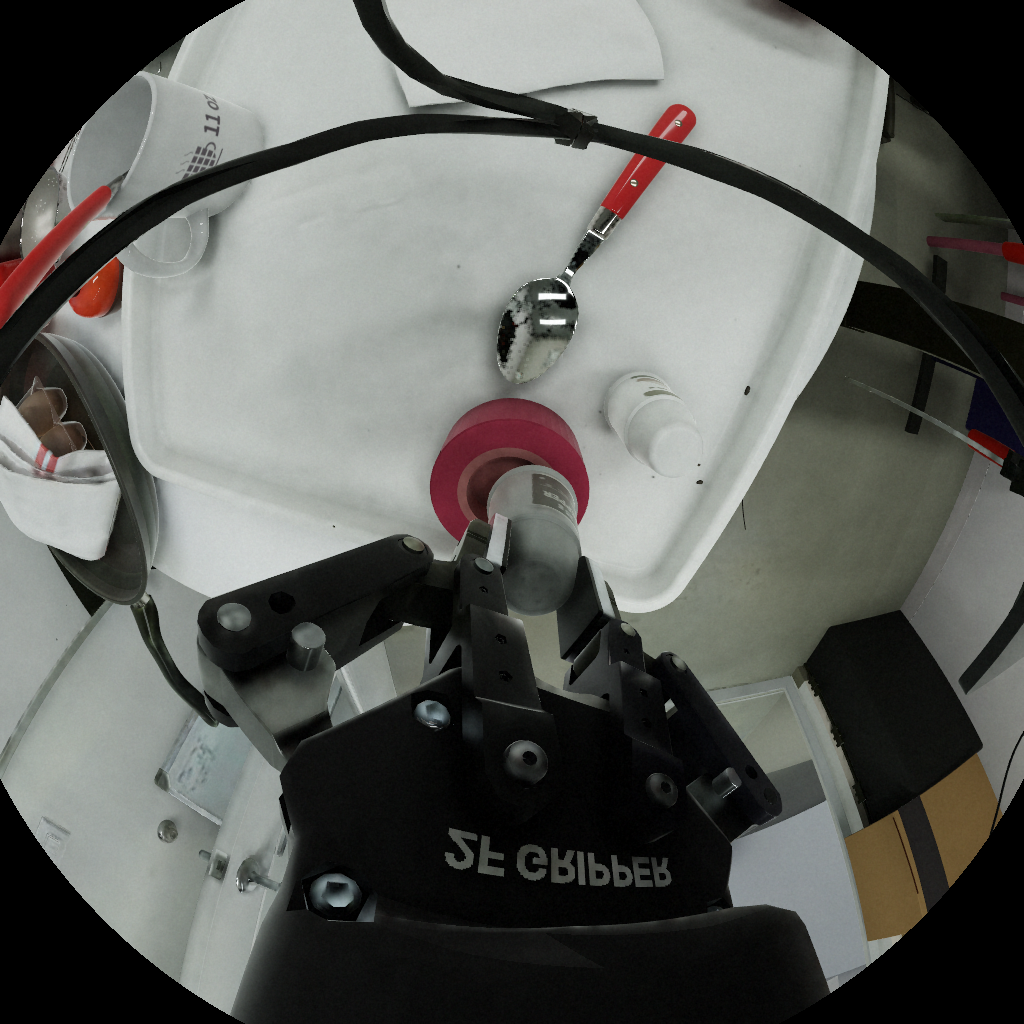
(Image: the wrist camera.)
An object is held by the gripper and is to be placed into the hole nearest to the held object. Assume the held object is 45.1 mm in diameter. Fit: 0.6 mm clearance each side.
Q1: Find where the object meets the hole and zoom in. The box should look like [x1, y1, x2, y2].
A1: [400, 360, 740, 700]
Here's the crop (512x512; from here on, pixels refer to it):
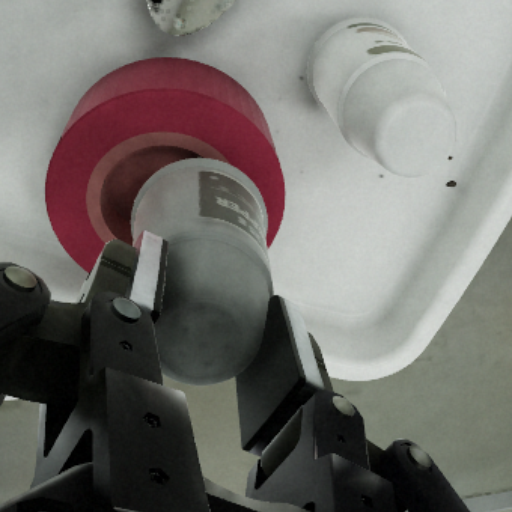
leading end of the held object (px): (199,222)
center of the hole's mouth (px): (164,204)
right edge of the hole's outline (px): (229,206)
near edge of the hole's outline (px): (164,145)
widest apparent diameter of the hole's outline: 129 px
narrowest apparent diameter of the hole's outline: 111 px
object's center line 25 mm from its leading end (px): (199,254)
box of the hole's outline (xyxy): [100, 145, 228, 257]
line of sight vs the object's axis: 22°
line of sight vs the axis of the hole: 30°
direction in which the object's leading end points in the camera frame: [0.04, -0.38, 0.93]
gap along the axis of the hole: 17 mm
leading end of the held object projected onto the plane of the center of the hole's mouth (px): (198,198)
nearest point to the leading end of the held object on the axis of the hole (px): (162,229)
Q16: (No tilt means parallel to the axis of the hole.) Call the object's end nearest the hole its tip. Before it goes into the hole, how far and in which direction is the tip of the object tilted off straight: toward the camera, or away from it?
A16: 10° away from the camera
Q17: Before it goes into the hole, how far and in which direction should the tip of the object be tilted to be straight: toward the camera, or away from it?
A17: 10° toward the camera
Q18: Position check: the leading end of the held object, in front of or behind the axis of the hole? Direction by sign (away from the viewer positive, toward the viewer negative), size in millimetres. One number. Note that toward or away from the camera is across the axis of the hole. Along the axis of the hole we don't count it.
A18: -3
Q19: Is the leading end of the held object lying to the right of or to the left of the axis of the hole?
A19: right
